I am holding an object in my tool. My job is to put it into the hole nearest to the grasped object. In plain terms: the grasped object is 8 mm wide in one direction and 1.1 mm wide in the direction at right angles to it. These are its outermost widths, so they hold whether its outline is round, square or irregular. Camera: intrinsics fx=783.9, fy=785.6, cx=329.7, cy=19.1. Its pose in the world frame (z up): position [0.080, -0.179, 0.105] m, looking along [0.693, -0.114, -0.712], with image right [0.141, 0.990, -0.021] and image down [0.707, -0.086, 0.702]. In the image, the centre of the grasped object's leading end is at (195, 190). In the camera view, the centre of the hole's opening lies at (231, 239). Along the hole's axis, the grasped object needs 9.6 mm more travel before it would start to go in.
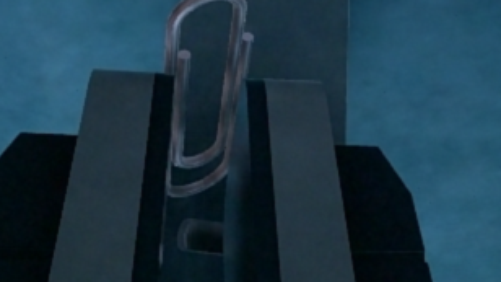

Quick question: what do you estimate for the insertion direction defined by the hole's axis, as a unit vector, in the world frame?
[0.95, -0.31, 0.00]

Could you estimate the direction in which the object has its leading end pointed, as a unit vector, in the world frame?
[0.95, -0.31, 0.01]

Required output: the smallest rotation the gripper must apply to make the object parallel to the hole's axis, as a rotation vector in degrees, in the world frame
[0, 1, 0]

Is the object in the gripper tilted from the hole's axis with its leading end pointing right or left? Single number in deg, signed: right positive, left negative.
0

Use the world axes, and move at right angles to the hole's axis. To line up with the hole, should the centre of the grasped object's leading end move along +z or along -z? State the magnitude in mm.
0.3 mm -z

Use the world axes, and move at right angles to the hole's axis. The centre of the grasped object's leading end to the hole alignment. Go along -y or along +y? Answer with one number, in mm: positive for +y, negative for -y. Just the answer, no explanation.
4.3

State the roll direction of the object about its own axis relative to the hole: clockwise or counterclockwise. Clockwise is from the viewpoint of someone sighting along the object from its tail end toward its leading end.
Counterclockwise

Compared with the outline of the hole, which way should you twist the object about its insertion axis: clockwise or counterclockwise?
Twist it clockwise.

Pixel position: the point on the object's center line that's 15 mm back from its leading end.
(204, 97)

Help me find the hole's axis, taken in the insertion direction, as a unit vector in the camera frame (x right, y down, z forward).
[-0.17, 0.70, 0.69]

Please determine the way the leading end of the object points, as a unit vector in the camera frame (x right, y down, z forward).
[-0.17, 0.71, 0.68]

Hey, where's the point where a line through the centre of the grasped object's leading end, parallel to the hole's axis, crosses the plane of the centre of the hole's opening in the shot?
(190, 238)

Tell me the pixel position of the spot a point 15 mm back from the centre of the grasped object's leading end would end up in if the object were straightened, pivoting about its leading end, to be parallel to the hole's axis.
(204, 98)
